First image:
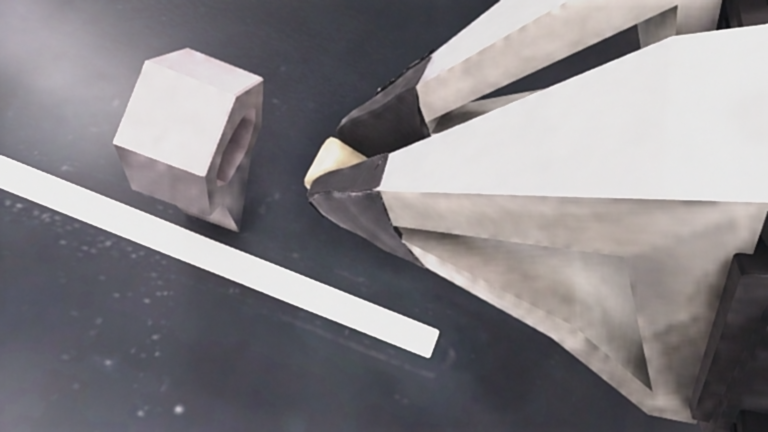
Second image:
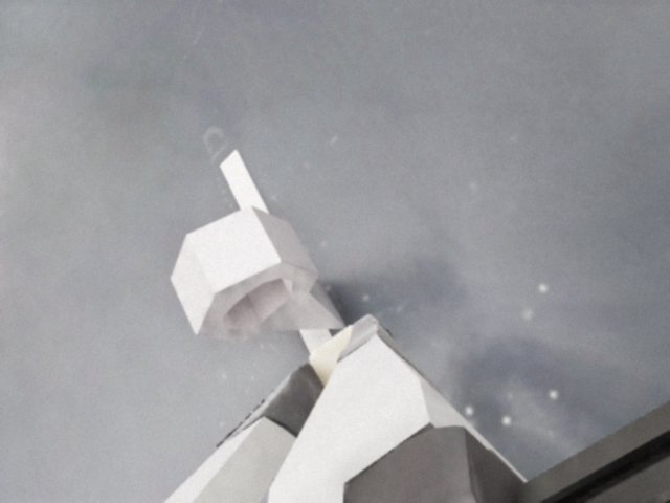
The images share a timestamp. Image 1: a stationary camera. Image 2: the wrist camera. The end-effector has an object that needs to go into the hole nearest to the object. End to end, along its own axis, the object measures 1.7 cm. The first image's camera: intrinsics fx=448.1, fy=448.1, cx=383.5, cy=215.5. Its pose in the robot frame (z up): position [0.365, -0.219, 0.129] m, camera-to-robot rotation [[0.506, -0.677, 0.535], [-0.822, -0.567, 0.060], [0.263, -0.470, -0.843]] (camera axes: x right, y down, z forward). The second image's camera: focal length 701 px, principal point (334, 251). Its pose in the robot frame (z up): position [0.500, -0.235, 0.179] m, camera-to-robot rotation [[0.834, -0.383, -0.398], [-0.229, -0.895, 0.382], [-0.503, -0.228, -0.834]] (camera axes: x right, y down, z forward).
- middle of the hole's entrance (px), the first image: (237, 147)
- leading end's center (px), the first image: (315, 159)
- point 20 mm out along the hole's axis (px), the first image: (321, 179)
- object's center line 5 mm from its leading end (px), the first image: (332, 169)
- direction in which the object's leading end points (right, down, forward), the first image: [-0.83, -0.49, -0.25]
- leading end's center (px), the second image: (333, 338)
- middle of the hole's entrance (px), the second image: (258, 304)
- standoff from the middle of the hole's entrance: 16.1 mm
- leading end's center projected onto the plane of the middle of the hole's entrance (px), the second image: (303, 285)
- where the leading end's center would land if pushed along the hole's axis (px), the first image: (254, 135)

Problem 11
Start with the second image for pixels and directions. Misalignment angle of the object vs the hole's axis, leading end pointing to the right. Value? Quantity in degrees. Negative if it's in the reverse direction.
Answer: -3

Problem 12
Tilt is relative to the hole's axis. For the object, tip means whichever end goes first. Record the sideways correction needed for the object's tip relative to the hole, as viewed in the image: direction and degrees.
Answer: Right, 3°

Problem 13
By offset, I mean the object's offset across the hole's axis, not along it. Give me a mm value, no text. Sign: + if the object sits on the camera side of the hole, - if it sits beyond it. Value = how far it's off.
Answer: -2.4

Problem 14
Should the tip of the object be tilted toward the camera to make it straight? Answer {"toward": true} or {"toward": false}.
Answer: {"toward": false}

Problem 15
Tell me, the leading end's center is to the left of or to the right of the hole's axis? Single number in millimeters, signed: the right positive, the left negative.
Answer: +11.9

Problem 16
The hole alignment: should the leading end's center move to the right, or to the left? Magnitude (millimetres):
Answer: left, 11.9 mm
